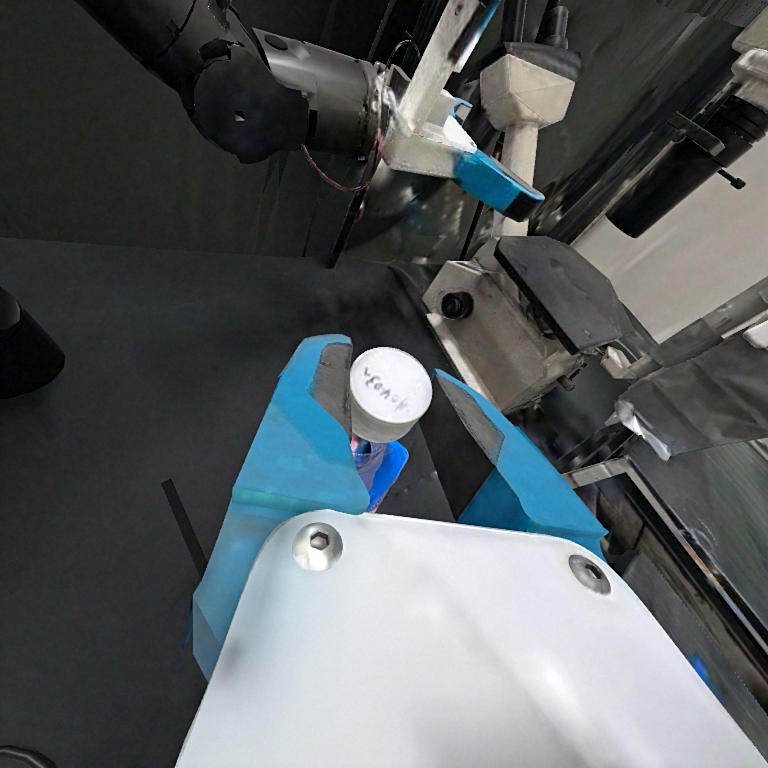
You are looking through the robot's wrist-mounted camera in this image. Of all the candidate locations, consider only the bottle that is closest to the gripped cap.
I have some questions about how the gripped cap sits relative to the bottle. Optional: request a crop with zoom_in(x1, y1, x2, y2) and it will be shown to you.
zoom_in(280, 320, 450, 490)
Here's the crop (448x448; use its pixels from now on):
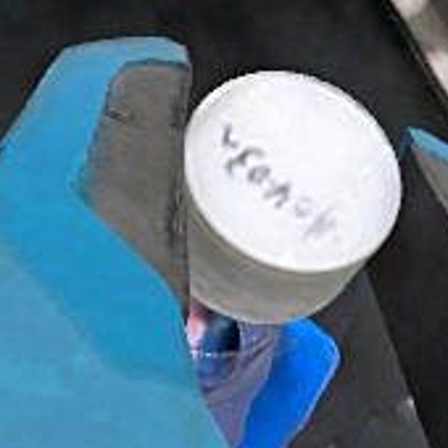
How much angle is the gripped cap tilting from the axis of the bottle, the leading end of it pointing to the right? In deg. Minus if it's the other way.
5
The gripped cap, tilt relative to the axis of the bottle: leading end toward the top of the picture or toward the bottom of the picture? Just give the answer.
Up
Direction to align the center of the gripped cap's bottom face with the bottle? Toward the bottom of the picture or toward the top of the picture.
Down
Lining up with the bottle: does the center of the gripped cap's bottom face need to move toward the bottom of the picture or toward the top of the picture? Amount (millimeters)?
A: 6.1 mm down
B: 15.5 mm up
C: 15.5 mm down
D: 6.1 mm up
A
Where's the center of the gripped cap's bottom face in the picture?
[260, 222]
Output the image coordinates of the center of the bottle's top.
[215, 279]
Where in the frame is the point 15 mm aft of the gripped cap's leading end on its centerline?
[282, 187]
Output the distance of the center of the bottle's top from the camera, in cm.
15.4 cm
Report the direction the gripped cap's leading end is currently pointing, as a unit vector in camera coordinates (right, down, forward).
[-0.28, 0.47, 0.84]
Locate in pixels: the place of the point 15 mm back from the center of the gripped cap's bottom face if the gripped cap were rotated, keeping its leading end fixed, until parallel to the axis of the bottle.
[288, 184]
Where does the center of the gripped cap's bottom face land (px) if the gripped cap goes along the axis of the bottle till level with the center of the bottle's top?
[234, 255]
